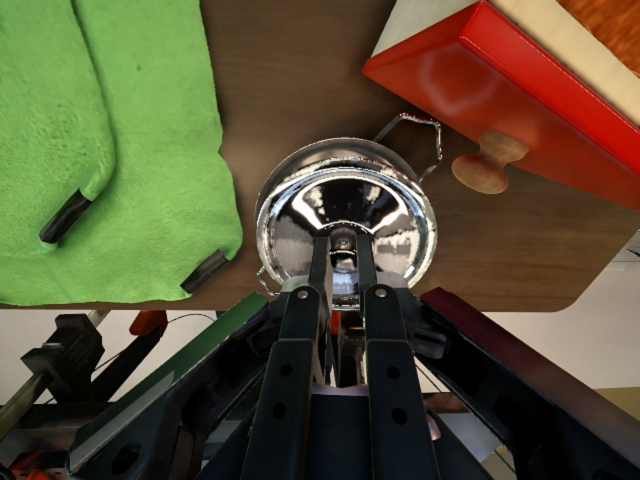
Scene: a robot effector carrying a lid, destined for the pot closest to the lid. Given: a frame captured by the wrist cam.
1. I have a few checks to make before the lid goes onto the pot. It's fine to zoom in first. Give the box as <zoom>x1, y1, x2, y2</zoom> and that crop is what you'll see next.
<zoom>150, 70, 470, 390</zoom>
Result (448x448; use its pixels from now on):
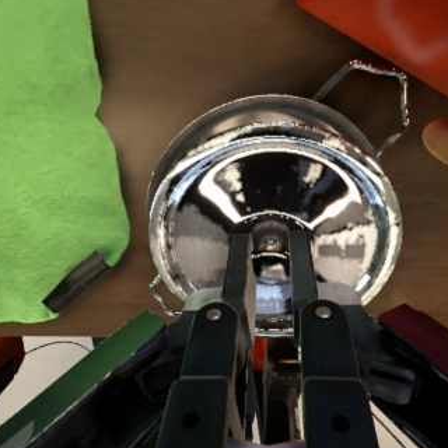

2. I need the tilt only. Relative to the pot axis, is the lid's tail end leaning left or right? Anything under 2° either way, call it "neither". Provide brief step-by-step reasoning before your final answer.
Leading end at (270, 247)
10 mm back along its center line: (271, 262)
If it were straight, that would be at (274, 261)
The difference has a component of 3.4 px left
At about 2.67 px/mm, that's 3.4 / 2.67 = 1.3 mm
Its tail end leans asin(1.3 / 10) = 7° that way, so its leading end points right
Answer: left

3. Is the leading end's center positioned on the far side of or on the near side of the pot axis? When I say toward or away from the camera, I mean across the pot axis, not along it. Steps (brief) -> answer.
Leading end at (270, 247), pot at (266, 221)
Gap along the axis ≈ 10.8 mm
Pushed straight on, it lands at (267, 233)
Its miss has a component of 11.7 px to the far side
Scale that way ≈ 2.02 px/mm
Offset = 11.7 / 2.02 = 5.8 mm
Answer: far side
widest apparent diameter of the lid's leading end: 251 px
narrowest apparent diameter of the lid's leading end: 211 px
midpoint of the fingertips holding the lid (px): (271, 254)
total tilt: 8°
